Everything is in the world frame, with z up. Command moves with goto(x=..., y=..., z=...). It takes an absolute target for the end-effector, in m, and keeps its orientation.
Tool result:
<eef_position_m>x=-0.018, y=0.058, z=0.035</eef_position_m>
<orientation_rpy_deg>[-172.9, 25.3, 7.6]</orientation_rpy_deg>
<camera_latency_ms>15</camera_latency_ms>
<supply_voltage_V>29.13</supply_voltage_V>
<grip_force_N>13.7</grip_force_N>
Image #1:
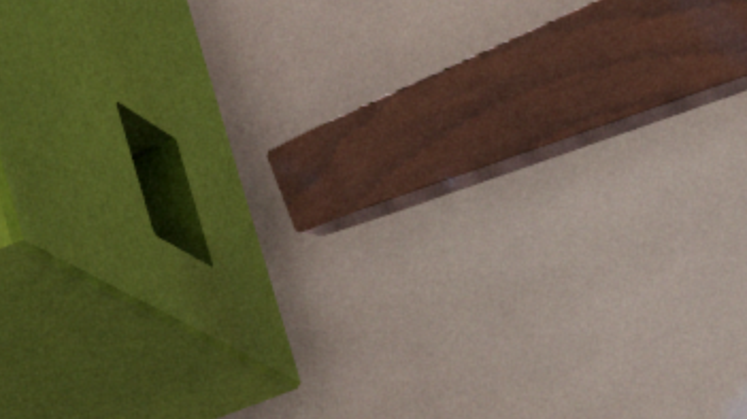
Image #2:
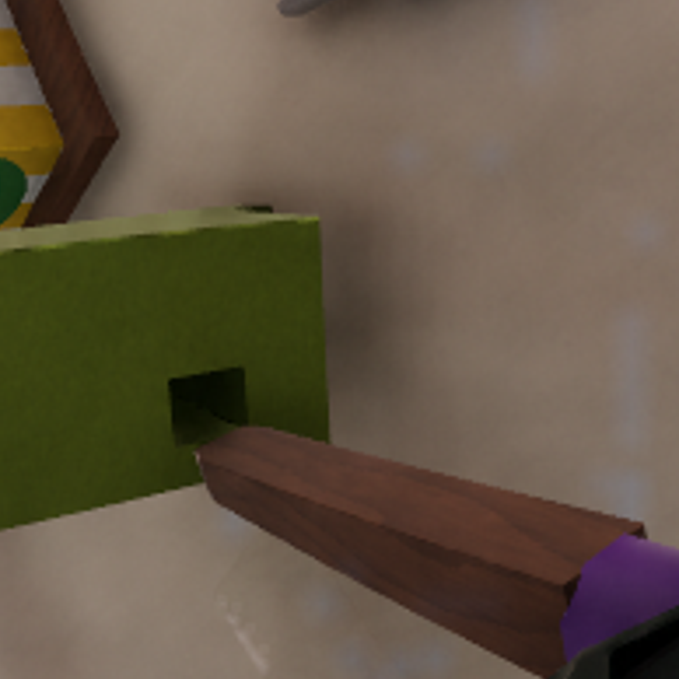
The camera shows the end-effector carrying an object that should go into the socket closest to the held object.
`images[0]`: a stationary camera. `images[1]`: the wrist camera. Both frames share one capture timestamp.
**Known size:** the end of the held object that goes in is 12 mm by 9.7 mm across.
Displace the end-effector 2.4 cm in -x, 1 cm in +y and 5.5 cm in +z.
goto(x=-0.042, y=0.068, z=0.090)
